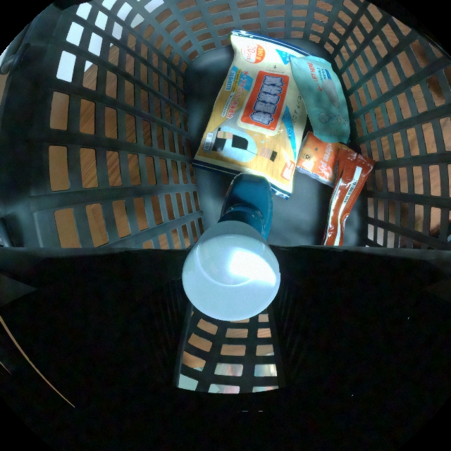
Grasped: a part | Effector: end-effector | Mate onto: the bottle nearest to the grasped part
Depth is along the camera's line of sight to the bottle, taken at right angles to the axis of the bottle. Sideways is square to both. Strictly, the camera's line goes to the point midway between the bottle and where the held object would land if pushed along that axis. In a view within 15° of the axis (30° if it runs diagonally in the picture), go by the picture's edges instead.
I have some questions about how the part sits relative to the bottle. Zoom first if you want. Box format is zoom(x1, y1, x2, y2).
zoom(150, 160, 280, 290)
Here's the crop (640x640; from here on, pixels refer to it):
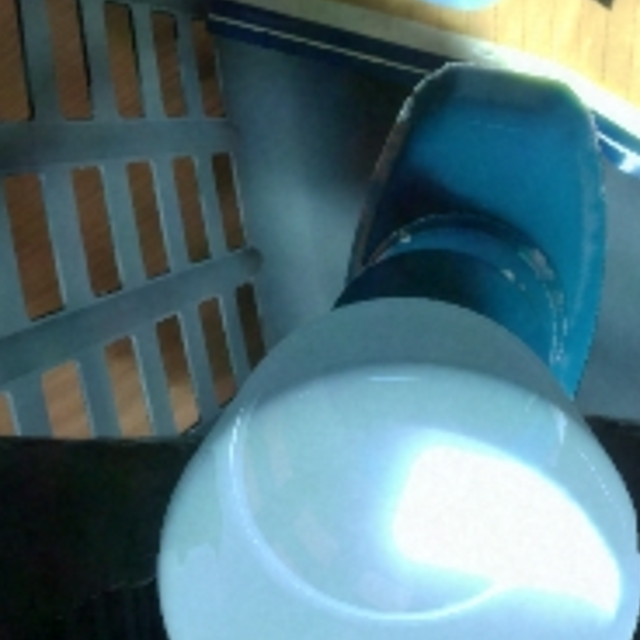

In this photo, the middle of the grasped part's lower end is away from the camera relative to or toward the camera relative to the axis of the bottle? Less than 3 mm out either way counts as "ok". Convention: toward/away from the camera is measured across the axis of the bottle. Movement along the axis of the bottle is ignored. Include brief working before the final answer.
Leading end at (401, 471), bottle at (432, 366)
Gap along the axis ≈ 19.2 mm
Pushed straight on, it lands at (430, 412)
Its miss has a component of 42.1 px away from the camera
Scale that way ≈ 8.63 px/mm
Offset = 42.1 / 8.63 = 4.9 mm
Final answer: Away

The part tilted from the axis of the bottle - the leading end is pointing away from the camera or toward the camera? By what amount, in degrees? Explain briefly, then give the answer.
Leading end at (401, 471)
20 mm back along its center line: (400, 563)
If it were straight, that would be at (356, 564)
The difference has a component of 19.1 px toward the camera
At about 12.04 px/mm, that's 19.1 / 12.04 = 1.6 mm
Its tail end leans asin(1.6 / 20) = 5° that way, so its leading end points away from the camera
Final answer: 5 degrees away

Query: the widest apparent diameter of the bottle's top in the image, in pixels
233

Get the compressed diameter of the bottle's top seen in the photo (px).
222

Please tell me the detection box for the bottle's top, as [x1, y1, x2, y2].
[319, 251, 548, 474]

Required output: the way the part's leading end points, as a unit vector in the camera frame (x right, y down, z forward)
[0.03, -0.19, 0.98]

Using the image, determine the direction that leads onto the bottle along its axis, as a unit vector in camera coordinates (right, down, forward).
[0.19, -0.19, 0.96]

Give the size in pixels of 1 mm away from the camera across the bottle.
8.7
